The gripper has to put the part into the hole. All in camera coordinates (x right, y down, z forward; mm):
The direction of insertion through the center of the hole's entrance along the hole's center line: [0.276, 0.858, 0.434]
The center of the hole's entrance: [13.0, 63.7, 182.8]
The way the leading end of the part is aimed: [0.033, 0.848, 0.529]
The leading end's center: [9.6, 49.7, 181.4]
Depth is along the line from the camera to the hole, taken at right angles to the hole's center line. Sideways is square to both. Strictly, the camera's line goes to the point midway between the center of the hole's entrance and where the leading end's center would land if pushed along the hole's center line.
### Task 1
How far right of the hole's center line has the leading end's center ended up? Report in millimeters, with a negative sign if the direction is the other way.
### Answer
1.4
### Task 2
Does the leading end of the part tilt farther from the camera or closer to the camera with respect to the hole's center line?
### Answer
Farther
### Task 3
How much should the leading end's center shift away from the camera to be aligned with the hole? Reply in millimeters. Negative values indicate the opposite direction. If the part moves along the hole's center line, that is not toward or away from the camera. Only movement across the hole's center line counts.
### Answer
-5.0
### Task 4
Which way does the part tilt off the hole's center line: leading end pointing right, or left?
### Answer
Left
